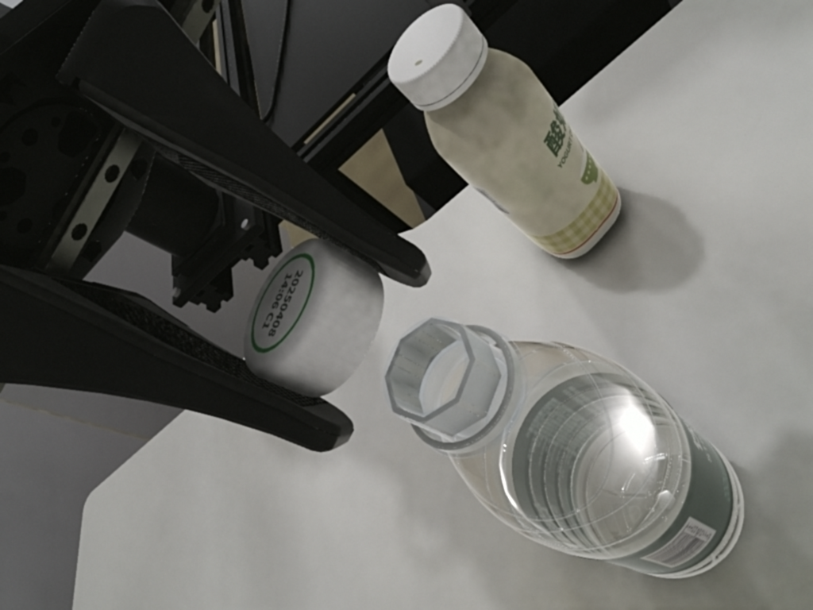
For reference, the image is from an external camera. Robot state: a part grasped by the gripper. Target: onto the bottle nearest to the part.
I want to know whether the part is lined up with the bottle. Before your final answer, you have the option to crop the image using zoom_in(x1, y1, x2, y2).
zoom_in(190, 170, 510, 490)
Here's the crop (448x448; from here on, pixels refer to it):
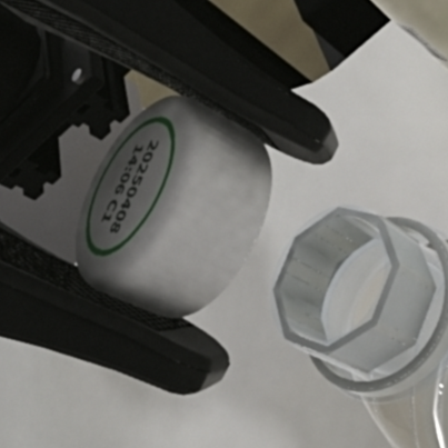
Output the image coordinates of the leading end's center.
(206, 223)
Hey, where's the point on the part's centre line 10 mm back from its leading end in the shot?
(152, 196)
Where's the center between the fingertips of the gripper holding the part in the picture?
(263, 255)
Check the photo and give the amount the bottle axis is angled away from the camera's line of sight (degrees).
43°
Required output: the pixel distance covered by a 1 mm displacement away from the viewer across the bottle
4.5
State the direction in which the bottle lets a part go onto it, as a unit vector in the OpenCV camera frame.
[0.62, 0.40, 0.67]
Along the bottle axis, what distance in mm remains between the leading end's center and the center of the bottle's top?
19 mm
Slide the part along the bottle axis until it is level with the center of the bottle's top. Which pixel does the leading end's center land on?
(286, 265)
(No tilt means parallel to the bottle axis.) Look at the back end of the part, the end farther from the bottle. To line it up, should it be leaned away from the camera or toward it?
Toward it
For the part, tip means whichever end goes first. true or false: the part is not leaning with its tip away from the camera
true
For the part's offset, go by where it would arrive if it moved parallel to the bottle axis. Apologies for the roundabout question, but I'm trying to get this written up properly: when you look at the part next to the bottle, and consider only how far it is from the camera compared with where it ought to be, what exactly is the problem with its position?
It's too far from the camera
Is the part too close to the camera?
No.
